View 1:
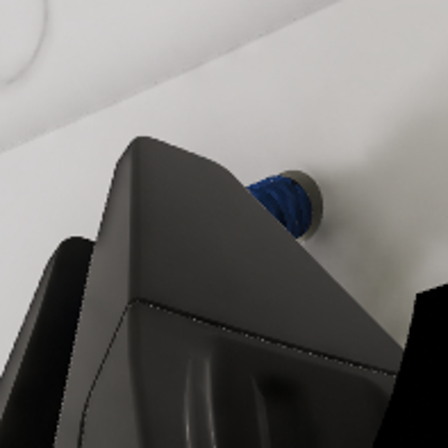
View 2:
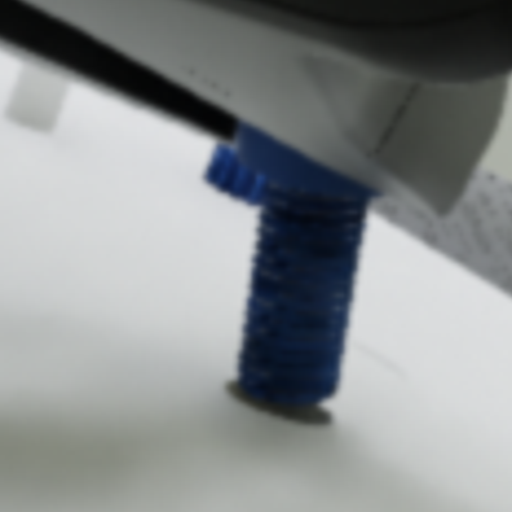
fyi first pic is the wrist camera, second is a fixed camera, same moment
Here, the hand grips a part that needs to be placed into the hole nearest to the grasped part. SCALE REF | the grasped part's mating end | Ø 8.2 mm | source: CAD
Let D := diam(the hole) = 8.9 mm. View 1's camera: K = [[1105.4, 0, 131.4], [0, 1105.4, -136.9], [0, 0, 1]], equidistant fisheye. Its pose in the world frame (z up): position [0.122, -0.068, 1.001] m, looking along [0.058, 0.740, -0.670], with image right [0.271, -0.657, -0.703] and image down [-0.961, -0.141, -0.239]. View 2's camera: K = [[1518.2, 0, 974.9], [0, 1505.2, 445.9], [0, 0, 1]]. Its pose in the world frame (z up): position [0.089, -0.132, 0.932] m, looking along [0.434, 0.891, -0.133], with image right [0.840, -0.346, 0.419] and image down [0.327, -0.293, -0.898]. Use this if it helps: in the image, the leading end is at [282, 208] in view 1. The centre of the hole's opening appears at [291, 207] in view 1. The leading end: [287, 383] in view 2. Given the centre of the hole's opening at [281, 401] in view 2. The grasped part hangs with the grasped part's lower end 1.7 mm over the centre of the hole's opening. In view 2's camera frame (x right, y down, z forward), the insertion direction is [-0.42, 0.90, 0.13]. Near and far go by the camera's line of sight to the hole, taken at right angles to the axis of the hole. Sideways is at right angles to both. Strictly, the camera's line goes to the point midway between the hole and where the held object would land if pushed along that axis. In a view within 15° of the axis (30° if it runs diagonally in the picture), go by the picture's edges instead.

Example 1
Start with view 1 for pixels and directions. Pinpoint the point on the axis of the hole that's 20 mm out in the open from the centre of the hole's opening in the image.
[178, 206]
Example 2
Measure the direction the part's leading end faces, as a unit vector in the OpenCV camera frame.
[0.60, 0.02, 0.80]
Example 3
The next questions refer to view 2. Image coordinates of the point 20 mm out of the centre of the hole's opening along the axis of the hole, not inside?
[365, 191]
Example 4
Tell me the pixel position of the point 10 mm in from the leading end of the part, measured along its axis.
[303, 279]
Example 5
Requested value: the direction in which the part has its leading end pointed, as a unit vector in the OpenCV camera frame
[-0.31, 0.87, 0.38]
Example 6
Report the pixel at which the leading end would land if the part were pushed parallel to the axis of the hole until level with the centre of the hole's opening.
[280, 401]
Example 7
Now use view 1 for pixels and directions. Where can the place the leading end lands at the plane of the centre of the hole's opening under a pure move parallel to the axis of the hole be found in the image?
[290, 208]
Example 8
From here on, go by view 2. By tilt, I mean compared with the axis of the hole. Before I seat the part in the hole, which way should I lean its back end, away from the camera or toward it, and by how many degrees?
Away from the camera, by 12 degrees.
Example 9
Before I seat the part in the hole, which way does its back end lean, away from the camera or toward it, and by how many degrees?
Toward the camera, by 12 degrees.
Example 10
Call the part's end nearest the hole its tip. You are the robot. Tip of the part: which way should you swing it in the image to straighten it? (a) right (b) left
b
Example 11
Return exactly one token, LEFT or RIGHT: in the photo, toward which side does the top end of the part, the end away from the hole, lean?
LEFT
